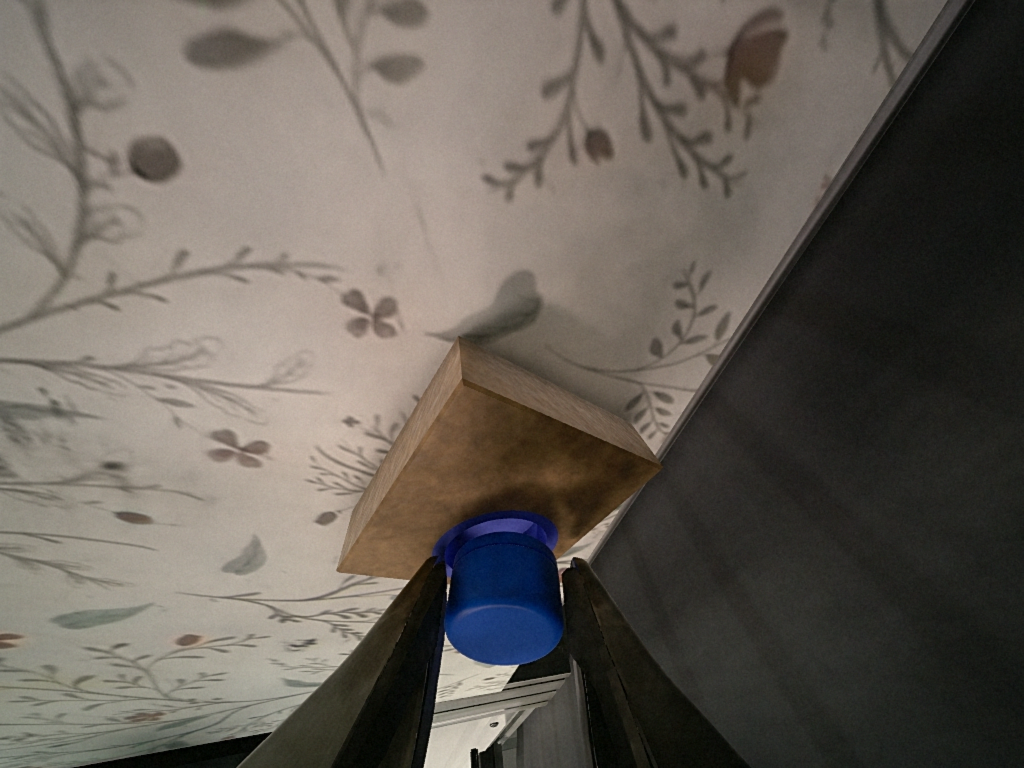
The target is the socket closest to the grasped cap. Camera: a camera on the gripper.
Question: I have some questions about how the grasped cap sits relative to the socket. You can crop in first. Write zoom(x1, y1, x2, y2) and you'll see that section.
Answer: zoom(430, 430, 640, 640)
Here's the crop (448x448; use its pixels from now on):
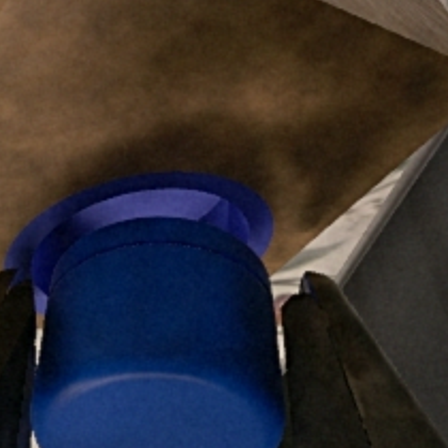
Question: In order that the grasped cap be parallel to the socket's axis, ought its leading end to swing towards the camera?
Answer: Yes
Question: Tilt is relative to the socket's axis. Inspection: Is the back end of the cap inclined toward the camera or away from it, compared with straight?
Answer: The back end is inclined 11° toward the camera.
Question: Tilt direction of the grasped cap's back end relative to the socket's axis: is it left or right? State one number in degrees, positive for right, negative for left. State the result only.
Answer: -10
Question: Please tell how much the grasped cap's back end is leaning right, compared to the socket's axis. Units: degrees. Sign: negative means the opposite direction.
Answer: -10
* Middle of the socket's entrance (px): (143, 255)
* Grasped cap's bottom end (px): (161, 293)
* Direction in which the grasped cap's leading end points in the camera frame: [0.00, -0.41, 0.91]
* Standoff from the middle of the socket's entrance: 6.4 mm
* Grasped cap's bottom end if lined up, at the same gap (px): (149, 301)
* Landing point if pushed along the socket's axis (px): (153, 247)
